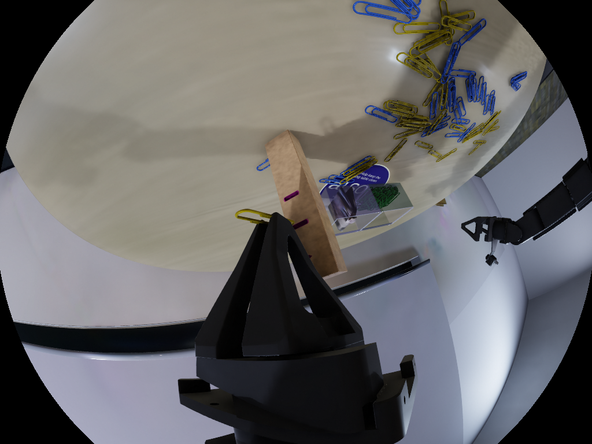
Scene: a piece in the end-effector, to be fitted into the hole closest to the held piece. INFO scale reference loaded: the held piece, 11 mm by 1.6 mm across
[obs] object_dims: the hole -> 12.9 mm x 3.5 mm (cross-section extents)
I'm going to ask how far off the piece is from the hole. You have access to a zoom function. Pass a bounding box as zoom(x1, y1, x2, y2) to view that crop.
zoom(230, 180, 330, 280)
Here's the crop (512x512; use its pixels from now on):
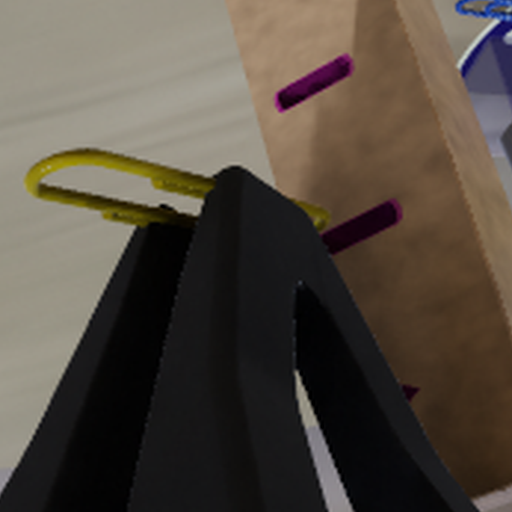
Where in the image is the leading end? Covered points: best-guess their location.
(312, 231)
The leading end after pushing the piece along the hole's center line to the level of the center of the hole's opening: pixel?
(353, 247)
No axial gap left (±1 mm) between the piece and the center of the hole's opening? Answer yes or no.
no
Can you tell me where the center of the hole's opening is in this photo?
(358, 229)
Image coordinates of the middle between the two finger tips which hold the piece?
(225, 210)
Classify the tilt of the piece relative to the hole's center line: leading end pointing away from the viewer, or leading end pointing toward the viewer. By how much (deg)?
2.1 deg away
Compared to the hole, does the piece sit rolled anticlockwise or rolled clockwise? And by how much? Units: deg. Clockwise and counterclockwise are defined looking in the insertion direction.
0.9 deg clockwise
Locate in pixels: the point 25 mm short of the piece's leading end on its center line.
(196, 207)
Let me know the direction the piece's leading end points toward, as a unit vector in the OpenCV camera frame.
[0.50, 0.12, 0.86]
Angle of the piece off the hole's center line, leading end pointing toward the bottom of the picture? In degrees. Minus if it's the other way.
-4.6
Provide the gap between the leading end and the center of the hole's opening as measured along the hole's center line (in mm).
11.1
